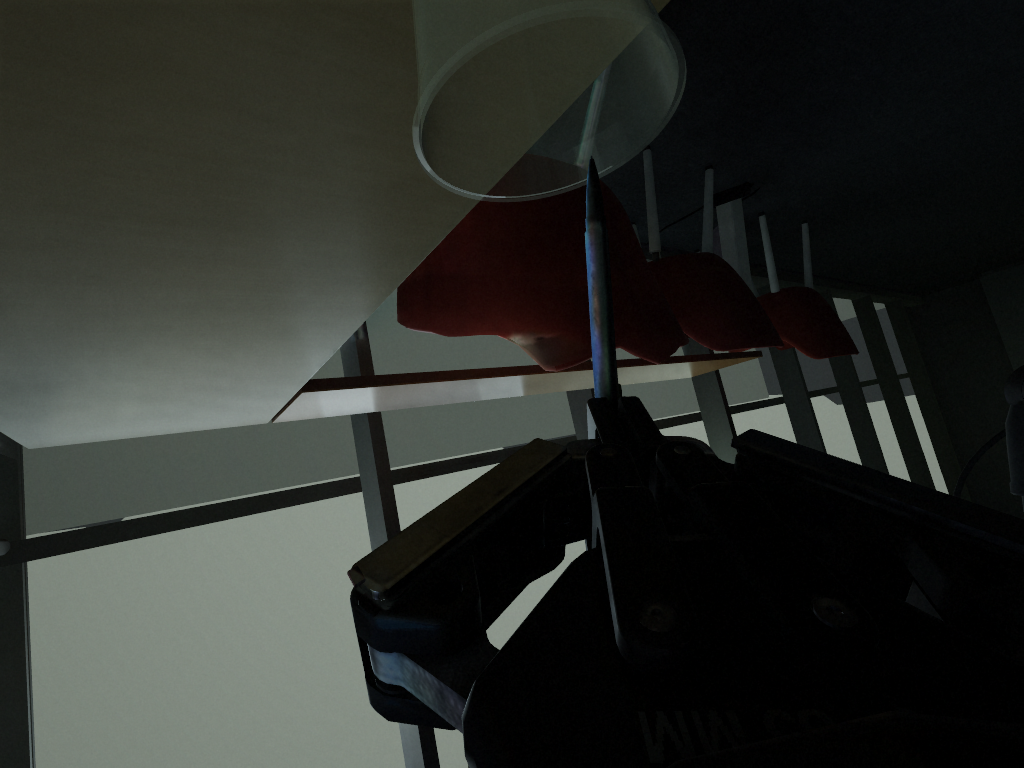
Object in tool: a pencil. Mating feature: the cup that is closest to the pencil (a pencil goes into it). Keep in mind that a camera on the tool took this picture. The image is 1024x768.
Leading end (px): [591, 156]
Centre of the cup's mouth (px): [548, 129]
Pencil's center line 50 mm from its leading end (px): [598, 280]
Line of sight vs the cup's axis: 55.1°
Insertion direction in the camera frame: [-0.20, -0.97, 0.15]
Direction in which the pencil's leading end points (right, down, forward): [-0.04, -0.99, 0.11]
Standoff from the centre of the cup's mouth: 2.4 mm
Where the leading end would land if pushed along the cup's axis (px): [590, 150]
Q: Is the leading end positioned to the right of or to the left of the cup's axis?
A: Right
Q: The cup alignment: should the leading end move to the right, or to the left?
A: Left
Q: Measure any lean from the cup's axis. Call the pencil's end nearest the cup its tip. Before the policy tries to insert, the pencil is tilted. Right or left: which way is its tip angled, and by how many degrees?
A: Right, 9.8 degrees
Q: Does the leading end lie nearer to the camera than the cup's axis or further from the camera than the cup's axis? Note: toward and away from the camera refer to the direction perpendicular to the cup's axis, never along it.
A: Further
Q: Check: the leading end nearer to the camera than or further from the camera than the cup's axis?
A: Further
